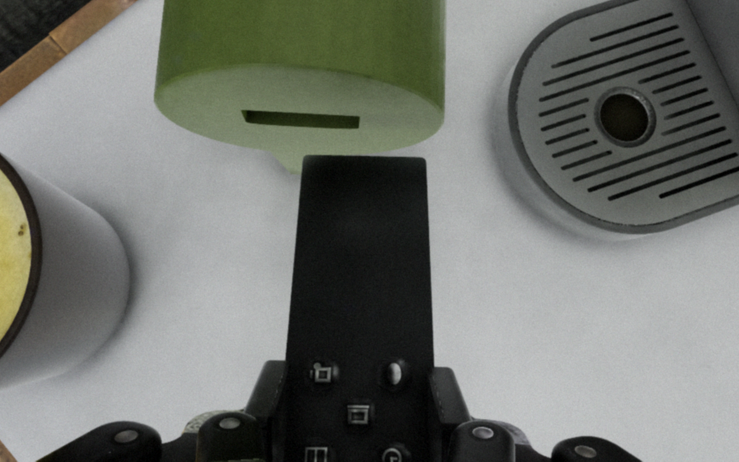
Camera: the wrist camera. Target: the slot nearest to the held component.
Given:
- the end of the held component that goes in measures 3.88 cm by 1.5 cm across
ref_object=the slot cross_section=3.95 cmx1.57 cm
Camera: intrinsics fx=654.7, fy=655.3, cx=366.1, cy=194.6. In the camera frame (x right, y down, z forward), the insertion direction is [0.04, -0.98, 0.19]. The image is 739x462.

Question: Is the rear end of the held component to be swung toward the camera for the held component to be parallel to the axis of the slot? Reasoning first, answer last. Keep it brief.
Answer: If it were straight, the held component would be seen about 77° from end-on
It's seen about 55° from end-on
Its rear end leans 77 - 55 = 22° toward the camera, so its leading end points away from the camera
Final answer: No
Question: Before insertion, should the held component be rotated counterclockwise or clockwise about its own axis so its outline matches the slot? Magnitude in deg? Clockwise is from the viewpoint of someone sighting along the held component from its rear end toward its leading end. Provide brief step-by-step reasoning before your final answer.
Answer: Across its leading end, its midline runs from [304, 167] to [424, 169]
Matched to the slot, that would run from [304, 165] to [424, 171]
So it's rolled about 3° counterclockwise
Final answer: Clockwise, 3°
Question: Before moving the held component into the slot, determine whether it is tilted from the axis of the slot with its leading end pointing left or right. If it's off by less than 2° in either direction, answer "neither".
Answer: neither
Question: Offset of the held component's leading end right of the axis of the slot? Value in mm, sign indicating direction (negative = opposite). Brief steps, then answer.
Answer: Leading end at [364, 168], slot at [301, 120]
Gap along the axis ≈ 18.2 mm
Pushed straight in, it lands at [366, 114]
Its miss has a component of 64.7 px right
Scale that way ≈ 2.99 px/mm
Offset = 64.7 / 2.99 = 21.6 mm
Final answer: 21.6
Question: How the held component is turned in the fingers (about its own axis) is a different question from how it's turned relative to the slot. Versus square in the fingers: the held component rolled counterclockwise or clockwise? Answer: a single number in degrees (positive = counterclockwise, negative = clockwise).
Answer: 1
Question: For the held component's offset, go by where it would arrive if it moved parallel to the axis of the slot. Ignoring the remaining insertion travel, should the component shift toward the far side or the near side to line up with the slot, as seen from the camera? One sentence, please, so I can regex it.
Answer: It should shift toward the far side.
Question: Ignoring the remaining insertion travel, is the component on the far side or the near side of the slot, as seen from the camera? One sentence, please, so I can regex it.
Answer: It is on the near side.
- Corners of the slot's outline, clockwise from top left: [240, 109], [360, 116], [358, 129], [246, 123]
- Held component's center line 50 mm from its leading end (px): [360, 314]
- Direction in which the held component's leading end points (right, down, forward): [0.02, -0.85, 0.53]
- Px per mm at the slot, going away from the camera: 0.9
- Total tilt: 21°
